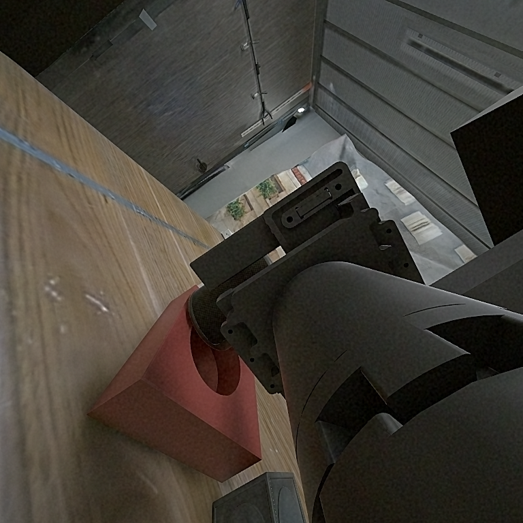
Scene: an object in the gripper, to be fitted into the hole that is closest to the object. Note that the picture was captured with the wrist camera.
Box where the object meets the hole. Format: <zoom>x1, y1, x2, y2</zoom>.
<zoom>90, 240, 300, 450</zoom>
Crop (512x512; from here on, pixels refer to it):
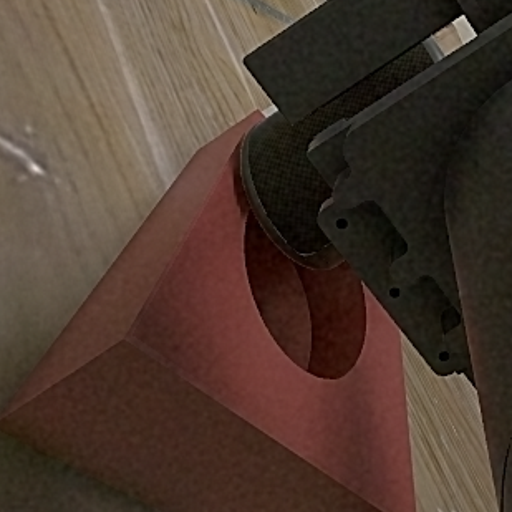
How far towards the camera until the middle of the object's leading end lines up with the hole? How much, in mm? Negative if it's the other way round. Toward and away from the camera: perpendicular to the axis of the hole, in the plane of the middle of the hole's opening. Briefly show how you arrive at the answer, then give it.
Leading end at (295, 193), hole at (312, 269)
Gap along the axis ≈ 3.0 mm
Pushed straight in, it lands at (290, 196)
Its miss has a component of 13.2 px away from the camera
Scale that way ≈ 1.15 px/mm
Offset = 13.2 / 1.15 = 11.5 mm
So: 11.5
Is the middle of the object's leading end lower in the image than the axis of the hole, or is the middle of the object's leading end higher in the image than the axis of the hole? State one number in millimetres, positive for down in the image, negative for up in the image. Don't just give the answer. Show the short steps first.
Leading end at (295, 193), hole at (312, 269)
Gap along the axis ≈ 3.0 mm
Pushed straight in, it lands at (290, 196)
Its miss has a component of 73.4 px up in the image
Scale that way ≈ 2.12 px/mm
Offset = 73.4 / 2.12 = 34.6 mm
So: -34.6
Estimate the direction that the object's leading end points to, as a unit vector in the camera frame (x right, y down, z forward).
[-0.83, 0.55, 0.06]
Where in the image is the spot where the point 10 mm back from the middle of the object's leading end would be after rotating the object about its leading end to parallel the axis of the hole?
(310, 182)
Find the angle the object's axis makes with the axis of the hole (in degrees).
1°
